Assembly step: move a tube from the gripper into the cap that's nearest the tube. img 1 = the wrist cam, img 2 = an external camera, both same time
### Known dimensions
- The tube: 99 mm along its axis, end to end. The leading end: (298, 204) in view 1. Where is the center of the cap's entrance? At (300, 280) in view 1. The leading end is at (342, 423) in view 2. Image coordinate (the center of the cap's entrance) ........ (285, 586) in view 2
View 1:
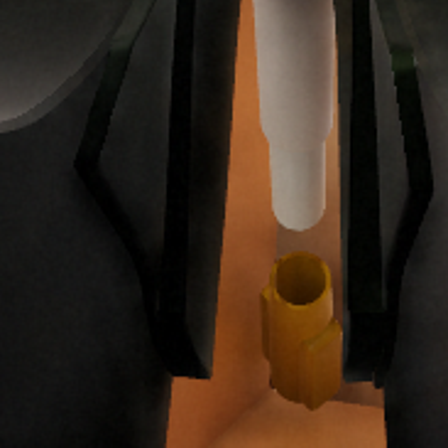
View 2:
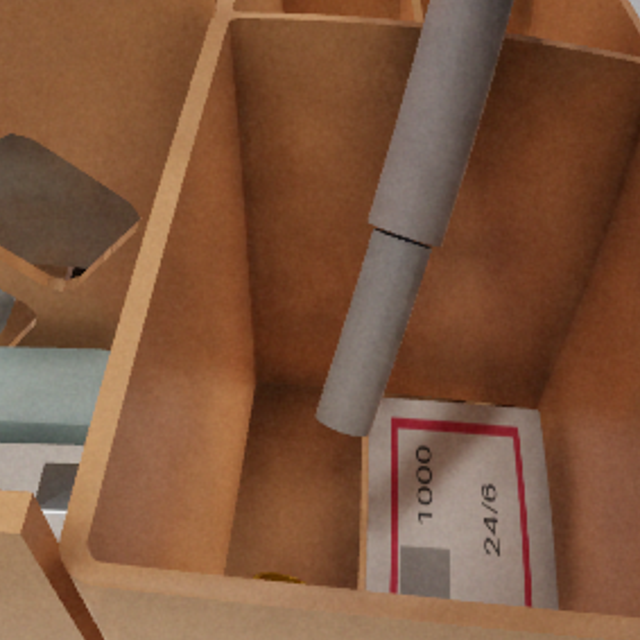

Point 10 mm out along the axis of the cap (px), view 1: (300, 243)
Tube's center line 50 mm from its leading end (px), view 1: (294, 22)
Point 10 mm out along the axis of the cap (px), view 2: (305, 523)
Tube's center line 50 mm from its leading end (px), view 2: (458, 51)
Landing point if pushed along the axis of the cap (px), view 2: (289, 596)
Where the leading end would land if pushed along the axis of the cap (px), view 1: (299, 300)

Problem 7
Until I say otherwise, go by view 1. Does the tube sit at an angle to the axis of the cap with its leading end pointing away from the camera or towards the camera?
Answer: Away

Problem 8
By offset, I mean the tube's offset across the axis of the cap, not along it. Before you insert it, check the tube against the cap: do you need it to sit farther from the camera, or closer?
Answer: Farther

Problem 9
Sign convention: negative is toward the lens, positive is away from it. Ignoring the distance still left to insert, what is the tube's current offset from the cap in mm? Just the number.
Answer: -3.3

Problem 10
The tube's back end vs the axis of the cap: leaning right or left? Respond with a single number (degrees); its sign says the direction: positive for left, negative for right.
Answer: 0

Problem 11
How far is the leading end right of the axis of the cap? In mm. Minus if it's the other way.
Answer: -0.1

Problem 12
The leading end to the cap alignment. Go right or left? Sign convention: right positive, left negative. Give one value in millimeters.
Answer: 0.1

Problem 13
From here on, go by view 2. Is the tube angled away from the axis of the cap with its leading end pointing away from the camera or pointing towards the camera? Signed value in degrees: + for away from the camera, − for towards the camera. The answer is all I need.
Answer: 9

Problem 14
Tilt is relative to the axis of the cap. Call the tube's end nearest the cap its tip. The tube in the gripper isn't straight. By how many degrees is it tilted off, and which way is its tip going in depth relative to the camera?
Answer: 9°, tip away from the camera
